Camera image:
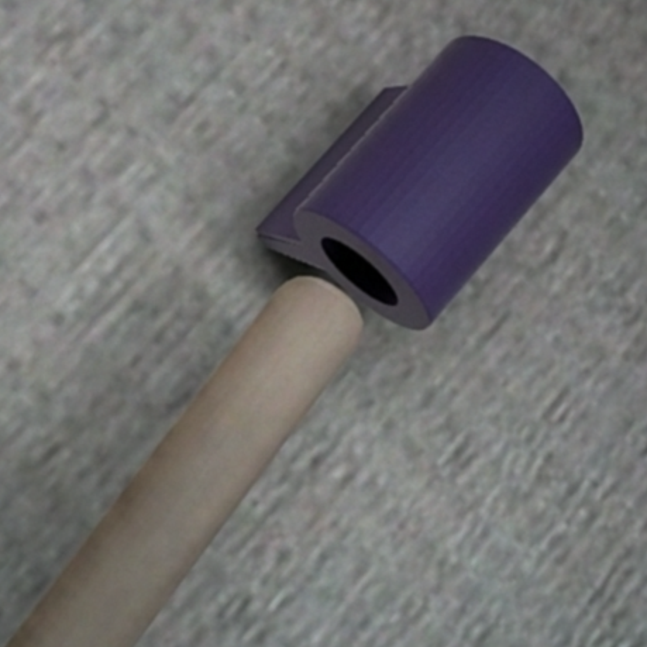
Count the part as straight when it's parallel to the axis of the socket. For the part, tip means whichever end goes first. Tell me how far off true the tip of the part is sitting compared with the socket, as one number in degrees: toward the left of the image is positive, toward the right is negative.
5°
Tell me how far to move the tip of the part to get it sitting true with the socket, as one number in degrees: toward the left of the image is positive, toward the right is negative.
-5°
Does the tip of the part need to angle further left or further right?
Further right
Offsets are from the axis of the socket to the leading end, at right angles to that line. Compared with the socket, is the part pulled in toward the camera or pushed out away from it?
Pulled in
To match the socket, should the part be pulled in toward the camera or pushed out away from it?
Pushed out
